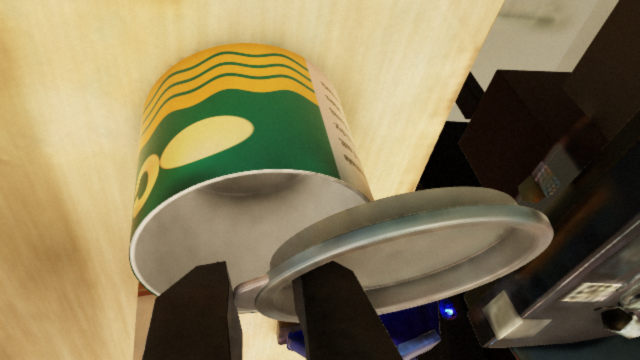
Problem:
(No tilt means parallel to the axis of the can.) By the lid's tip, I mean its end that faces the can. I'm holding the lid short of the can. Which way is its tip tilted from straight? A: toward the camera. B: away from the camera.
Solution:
A
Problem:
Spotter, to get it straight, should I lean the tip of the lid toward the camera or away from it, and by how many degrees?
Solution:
Away from the camera, 13°
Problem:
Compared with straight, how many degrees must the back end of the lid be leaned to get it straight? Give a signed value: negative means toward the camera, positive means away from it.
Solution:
-13°
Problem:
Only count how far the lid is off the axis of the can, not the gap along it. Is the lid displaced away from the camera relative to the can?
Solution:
No
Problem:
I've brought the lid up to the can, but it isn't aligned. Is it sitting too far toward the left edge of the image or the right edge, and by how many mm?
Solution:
The right edge, 31.9 mm
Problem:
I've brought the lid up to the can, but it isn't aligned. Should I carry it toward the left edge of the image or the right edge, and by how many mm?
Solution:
The left edge, 31.9 mm
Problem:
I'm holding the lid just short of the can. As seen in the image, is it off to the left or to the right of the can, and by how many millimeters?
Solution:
To the right, 31.9 mm
